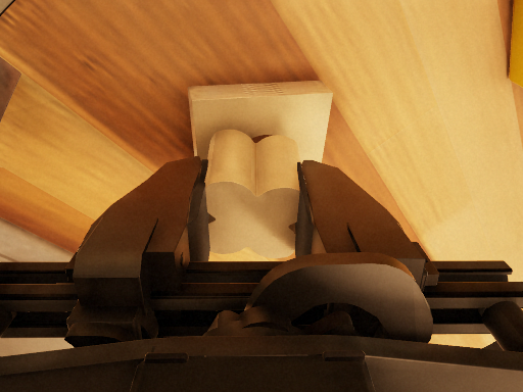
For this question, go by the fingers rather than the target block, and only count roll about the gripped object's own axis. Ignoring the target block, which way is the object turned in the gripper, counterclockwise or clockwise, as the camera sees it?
It's turned clockwise in the gripper.
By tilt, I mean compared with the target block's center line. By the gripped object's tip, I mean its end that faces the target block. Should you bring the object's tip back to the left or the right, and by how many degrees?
The left, 12°
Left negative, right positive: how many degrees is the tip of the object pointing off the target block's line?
12°
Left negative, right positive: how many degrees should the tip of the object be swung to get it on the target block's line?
-12°
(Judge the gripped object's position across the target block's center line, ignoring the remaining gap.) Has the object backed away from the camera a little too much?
No
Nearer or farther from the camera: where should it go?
farther
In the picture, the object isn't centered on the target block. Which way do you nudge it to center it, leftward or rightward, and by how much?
Rightward, 4.7 mm
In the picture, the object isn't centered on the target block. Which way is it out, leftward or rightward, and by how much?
Leftward, 4.7 mm
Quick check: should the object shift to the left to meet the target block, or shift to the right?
It should shift to the right.
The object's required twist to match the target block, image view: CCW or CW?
CCW
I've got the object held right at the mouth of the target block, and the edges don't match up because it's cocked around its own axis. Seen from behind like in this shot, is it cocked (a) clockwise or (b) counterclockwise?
a
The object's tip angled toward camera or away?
away
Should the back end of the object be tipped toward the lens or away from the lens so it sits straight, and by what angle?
Away from the lens, 8°
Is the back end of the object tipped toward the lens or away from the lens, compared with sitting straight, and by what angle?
Toward the lens, 8°
